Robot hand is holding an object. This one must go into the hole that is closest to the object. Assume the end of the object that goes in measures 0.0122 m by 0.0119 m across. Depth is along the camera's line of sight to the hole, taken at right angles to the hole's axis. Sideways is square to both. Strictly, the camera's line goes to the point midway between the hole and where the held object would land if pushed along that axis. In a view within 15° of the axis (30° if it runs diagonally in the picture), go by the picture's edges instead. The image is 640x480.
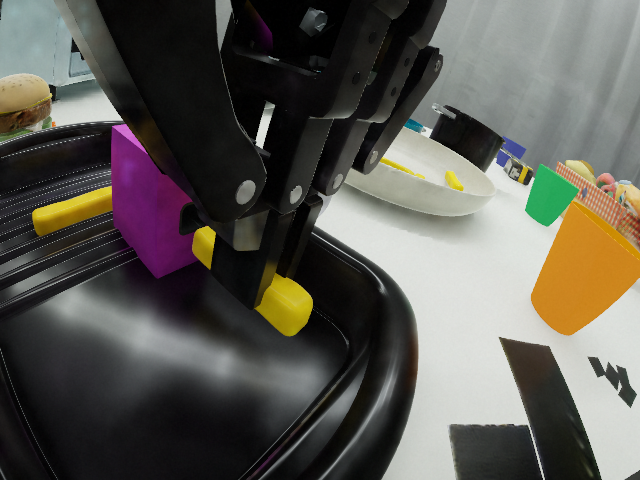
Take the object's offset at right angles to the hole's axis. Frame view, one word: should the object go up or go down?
up
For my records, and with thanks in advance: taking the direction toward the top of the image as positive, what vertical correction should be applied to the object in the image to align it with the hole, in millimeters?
+4 mm
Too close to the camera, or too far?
Too close.
